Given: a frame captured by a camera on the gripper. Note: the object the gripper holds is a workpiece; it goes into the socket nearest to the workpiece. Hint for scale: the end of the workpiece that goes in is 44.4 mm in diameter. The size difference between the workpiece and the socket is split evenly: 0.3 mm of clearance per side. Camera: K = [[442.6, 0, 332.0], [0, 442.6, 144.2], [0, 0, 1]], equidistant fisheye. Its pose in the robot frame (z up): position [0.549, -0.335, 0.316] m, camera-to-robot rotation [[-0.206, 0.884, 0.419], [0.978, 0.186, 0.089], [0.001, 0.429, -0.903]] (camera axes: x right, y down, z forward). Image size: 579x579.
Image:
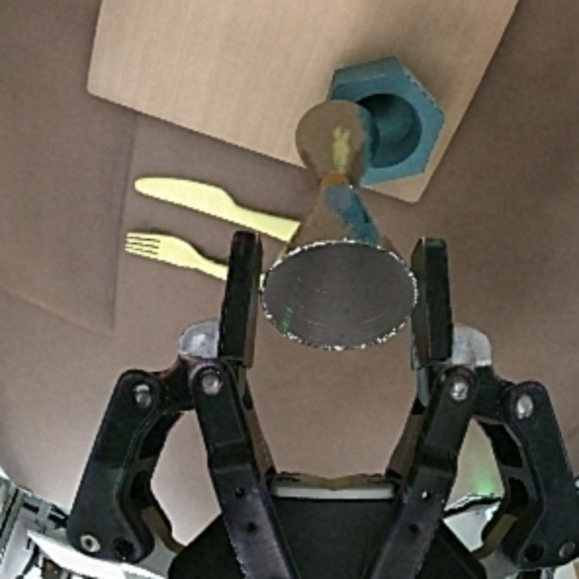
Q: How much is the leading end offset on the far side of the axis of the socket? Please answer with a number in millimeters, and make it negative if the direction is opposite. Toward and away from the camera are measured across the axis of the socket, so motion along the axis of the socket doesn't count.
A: -5
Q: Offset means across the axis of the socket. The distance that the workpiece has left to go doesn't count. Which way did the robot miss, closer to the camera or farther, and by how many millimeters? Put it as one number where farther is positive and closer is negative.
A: -5 mm
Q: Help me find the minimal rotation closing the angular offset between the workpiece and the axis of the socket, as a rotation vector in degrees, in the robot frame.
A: [0, 0, 0]
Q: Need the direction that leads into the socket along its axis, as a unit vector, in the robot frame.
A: [0.00, 0.00, -1.00]
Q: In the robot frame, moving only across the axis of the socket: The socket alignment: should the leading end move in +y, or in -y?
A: +y
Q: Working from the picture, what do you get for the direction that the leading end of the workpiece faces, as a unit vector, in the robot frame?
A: [0.00, 0.00, -1.00]
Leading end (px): (337, 139)
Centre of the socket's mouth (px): (381, 132)
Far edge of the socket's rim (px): (385, 167)
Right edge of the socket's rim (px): (421, 126)
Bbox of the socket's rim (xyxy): [340, 93, 421, 168]
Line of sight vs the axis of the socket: 24.5°
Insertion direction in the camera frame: [0.00, -0.43, 0.90]
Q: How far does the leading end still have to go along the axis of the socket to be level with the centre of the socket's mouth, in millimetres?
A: Hard to tell at this size: probably 7 to 32 mm. A closer look would help.
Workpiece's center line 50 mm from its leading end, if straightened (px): (338, 189)
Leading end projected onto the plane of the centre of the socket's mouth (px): (337, 130)
